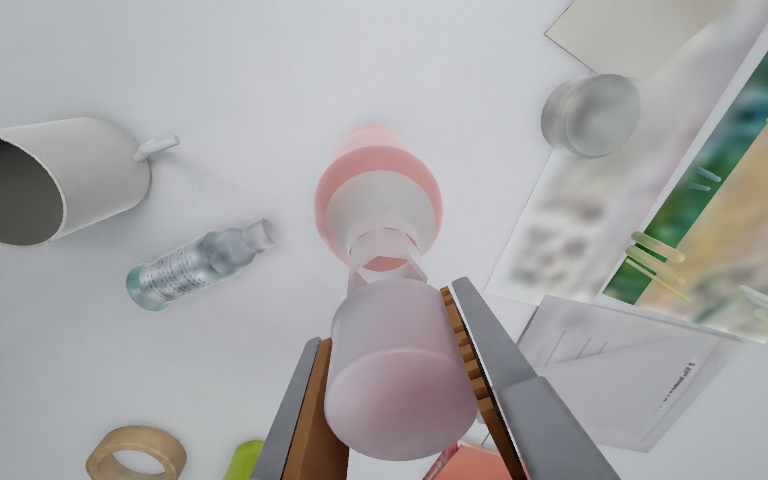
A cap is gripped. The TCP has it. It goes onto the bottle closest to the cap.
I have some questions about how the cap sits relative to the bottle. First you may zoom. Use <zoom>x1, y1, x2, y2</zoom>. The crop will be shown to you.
<zoom>250, 170, 530, 450</zoom>
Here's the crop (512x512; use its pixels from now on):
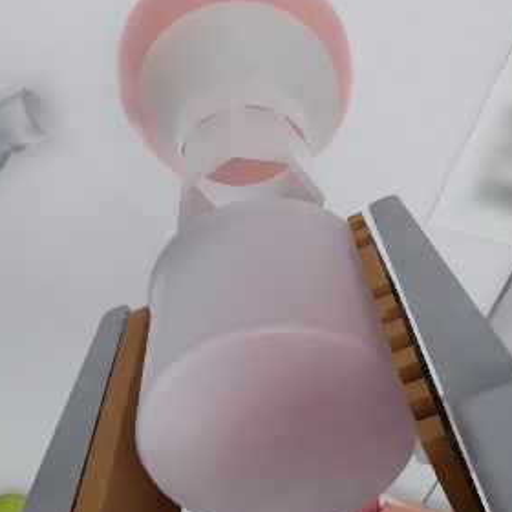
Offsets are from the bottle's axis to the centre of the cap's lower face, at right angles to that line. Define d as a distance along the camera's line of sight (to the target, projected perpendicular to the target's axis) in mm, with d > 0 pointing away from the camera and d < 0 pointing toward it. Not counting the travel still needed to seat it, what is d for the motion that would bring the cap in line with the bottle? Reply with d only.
-1.9
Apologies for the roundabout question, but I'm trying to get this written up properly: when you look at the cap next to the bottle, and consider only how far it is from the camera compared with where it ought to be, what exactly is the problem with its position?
It's too far from the camera
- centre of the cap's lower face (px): (265, 300)
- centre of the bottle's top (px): (250, 216)
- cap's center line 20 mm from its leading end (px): (278, 422)
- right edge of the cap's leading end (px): (383, 288)
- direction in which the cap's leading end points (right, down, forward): [-0.03, -0.40, 0.92]
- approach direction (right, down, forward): [-0.04, -0.39, 0.92]
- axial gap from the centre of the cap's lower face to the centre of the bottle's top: 19.0 mm
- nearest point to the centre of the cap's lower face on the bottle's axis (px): (258, 289)
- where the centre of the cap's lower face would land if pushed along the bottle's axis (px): (257, 225)
